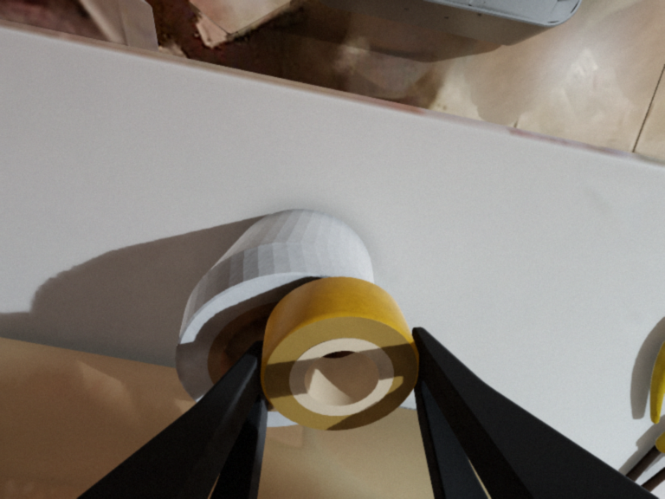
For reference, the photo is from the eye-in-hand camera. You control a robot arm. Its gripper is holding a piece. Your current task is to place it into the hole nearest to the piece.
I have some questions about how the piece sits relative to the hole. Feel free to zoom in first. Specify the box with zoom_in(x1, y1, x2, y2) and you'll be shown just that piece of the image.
zoom_in(180, 89, 590, 499)
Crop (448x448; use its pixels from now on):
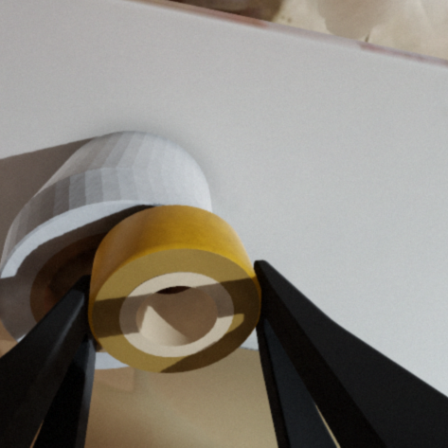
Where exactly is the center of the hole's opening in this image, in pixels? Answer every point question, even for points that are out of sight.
[118, 297]
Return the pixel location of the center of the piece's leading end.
[170, 267]
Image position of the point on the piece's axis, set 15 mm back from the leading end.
[175, 306]
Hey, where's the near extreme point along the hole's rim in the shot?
[106, 243]
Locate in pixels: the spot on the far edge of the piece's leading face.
[177, 321]
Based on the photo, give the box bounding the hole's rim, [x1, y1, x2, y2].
[44, 241, 189, 344]
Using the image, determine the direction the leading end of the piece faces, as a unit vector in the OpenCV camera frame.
[-0.09, -0.45, 0.89]
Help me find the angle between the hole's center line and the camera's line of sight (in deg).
48°
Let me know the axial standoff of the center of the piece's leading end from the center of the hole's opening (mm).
5.1 mm
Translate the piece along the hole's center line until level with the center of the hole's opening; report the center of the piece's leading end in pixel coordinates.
[166, 255]
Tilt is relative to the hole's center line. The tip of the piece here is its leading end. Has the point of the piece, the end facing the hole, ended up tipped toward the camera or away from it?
Away from it
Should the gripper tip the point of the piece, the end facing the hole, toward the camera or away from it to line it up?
Toward the camera
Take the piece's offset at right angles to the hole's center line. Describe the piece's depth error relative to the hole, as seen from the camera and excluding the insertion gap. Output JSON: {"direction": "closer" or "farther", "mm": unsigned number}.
{"direction": "closer", "mm": 13.2}
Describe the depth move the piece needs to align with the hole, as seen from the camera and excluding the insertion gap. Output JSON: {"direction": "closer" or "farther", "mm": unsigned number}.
{"direction": "farther", "mm": 13.2}
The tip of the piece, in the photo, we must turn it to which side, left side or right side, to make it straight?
left
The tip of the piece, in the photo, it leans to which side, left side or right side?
right
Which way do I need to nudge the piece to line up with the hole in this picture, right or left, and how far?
Left, 16.3 mm
